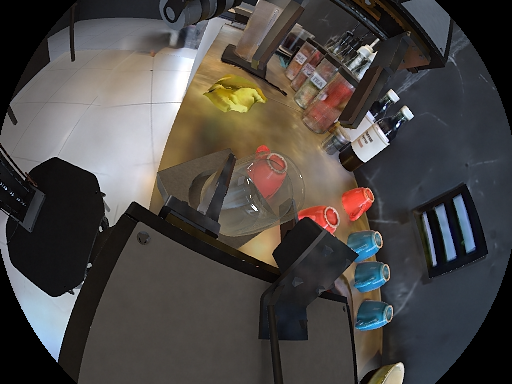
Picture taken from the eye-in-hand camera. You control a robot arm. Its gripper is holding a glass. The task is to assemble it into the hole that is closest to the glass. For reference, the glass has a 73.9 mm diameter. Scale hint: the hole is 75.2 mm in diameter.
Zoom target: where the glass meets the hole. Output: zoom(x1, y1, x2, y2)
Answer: zoom(170, 90, 370, 290)
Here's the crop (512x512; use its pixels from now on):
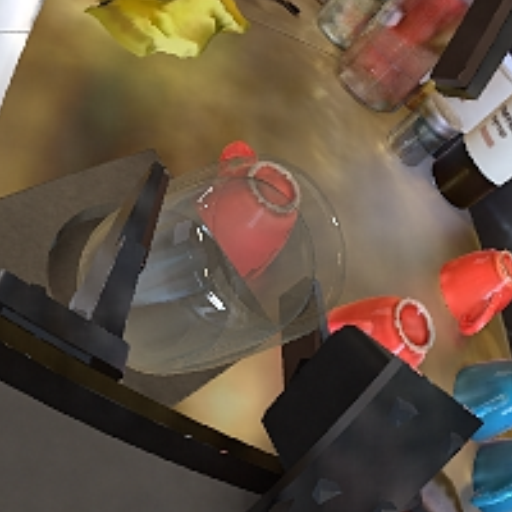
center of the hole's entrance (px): (130, 273)
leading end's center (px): (161, 286)
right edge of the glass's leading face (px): (233, 303)
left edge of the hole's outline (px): (48, 255)
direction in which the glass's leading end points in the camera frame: [-0.54, 0.21, 0.82]
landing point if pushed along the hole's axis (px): (152, 297)

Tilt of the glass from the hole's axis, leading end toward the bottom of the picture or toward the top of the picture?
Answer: up

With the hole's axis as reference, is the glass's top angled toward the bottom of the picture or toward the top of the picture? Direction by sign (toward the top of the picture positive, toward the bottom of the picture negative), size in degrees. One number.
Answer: -12.7

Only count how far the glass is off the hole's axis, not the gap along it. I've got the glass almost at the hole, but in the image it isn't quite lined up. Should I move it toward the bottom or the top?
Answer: top

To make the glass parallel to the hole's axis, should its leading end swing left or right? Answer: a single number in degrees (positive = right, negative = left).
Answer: +7.4

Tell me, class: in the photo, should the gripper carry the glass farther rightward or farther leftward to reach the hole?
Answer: It should carry it farther leftward.
